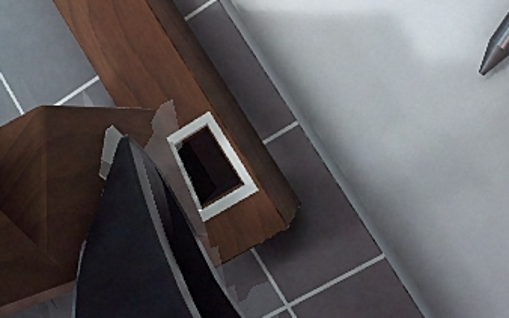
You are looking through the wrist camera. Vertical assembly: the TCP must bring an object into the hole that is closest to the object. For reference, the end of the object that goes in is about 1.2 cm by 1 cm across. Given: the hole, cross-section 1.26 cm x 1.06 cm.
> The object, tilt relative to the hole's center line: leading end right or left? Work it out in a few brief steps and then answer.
Leading end at (169, 185)
50 mm back along its center line: (13, 214)
If it were straight, that would be at (45, 290)
The difference has a component of 35.6 px left
At about 7.81 px/mm, that's 35.6 / 7.81 = 4.6 mm
Its rear end leans asin(4.6 / 50) = 5° that way, so its leading end points right
So: Right

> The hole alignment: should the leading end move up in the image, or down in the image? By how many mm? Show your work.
Leading end at (169, 185), hole at (202, 169)
Gap along the axis ≈ 27.7 mm
Pushed straight in, it lands at (209, 152)
Its miss has a component of 17.2 px up in the image
Scale that way ≈ 4.95 px/mm
Offset = 17.2 / 4.95 = 3.5 mm
So: Down, 3.5 mm

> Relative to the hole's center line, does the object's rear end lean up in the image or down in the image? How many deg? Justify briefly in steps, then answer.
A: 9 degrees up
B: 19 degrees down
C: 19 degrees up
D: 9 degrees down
Leading end at (169, 185)
50 mm back along its center line: (13, 214)
If it were straight, that would be at (45, 290)
The difference has a component of 69.2 px up in the image
At about 8.58 px/mm, that's 69.2 / 8.58 = 8.1 mm
Its rear end leans asin(8.1 / 50) = 9° that way, so its leading end points down in the image
So: A

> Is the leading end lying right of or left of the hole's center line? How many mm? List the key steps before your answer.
Leading end at (169, 185), hole at (202, 169)
Gap along the axis ≈ 27.7 mm
Pushed straight in, it lands at (209, 152)
Its miss has a component of 7.2 px right
Scale that way ≈ 4.84 px/mm
Offset = 7.2 / 4.84 = 1.5 mm
So: Right, 1.5 mm

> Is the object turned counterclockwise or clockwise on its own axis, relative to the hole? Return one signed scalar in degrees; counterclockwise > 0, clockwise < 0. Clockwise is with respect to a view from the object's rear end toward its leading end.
-5

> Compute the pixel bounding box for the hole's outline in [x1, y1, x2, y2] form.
[162, 126, 243, 211]

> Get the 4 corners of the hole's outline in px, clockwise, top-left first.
(162, 154), (206, 126), (243, 184), (197, 211)

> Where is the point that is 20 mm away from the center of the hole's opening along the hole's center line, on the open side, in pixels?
(174, 194)

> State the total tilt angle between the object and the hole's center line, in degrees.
11 degrees
